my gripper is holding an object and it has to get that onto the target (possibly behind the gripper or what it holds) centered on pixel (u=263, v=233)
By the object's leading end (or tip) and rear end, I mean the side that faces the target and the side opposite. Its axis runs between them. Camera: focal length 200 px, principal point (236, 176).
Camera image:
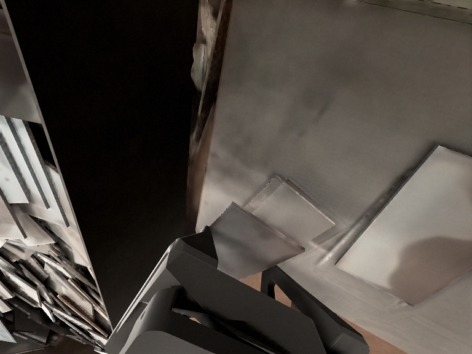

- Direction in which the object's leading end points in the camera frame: [0.30, -0.60, 0.74]
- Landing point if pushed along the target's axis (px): (245, 227)
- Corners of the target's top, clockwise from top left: (275, 175), (335, 225), (255, 275), (214, 239)
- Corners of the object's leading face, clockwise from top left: (232, 201), (305, 248), (229, 284), (180, 255)
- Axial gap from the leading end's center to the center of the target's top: 34.1 mm
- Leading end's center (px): (230, 252)
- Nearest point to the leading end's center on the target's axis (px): (251, 261)
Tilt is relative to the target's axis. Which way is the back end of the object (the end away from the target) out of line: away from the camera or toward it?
Away from the camera
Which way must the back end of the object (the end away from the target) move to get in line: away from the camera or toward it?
Toward it
